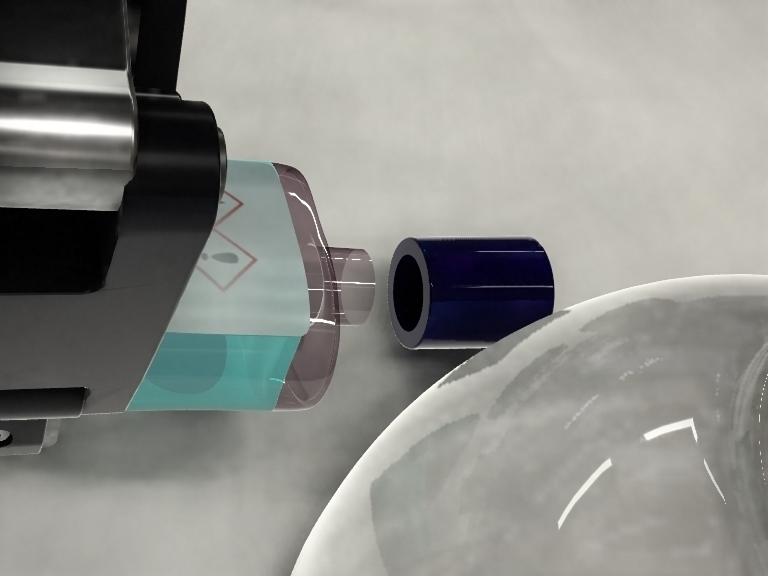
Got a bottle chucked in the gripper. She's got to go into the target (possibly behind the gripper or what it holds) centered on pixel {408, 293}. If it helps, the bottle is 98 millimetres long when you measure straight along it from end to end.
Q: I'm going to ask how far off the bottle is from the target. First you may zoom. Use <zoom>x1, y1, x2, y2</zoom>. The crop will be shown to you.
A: <zoom>90, 90, 490, 490</zoom>
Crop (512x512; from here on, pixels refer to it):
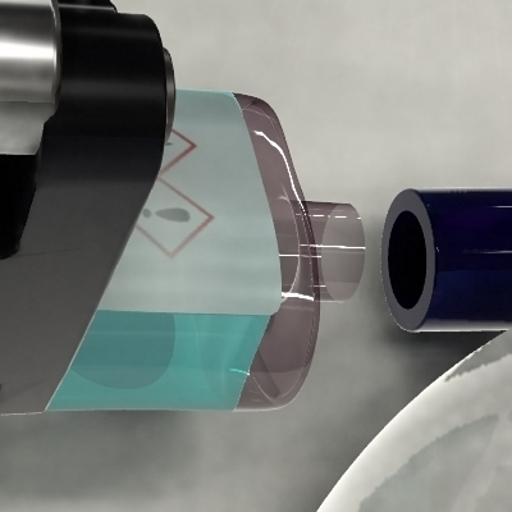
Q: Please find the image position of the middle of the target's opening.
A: (407, 259)
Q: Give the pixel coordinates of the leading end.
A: (342, 252)
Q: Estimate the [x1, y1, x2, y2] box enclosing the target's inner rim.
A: [388, 210, 428, 309]
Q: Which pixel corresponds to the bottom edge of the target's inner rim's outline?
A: (408, 309)
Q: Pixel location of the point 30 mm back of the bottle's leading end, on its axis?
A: (150, 244)
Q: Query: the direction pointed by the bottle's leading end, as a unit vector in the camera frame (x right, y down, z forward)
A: [0.89, 0.04, 0.46]
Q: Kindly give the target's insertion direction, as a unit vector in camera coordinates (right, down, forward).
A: [0.92, -0.02, 0.39]
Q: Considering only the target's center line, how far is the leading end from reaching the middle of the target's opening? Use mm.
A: 11.2 mm
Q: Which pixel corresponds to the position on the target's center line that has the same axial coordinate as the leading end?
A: (339, 261)
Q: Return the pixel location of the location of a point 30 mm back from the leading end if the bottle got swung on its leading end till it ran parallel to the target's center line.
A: (146, 255)
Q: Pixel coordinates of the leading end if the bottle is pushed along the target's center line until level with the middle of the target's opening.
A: (410, 251)
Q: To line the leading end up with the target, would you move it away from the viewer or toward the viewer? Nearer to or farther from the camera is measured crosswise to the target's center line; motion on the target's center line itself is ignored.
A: Away
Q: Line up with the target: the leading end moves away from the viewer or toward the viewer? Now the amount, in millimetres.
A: Away, 1.2 mm
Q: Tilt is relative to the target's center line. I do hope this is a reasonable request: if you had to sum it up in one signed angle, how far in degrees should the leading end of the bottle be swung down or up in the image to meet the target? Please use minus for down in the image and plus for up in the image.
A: +3°
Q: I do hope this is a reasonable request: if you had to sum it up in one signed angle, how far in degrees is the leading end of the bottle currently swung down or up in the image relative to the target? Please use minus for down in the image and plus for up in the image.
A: -3°
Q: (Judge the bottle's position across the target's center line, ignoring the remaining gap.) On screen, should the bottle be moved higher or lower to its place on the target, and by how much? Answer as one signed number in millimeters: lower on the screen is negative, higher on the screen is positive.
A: -1.3 mm
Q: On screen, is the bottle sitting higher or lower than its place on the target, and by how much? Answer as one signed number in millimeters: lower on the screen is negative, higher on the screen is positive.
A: +1.3 mm
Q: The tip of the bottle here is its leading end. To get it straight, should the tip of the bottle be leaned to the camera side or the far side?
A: Lean it 4° to the camera side.
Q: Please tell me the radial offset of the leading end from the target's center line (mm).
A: 1.8 mm
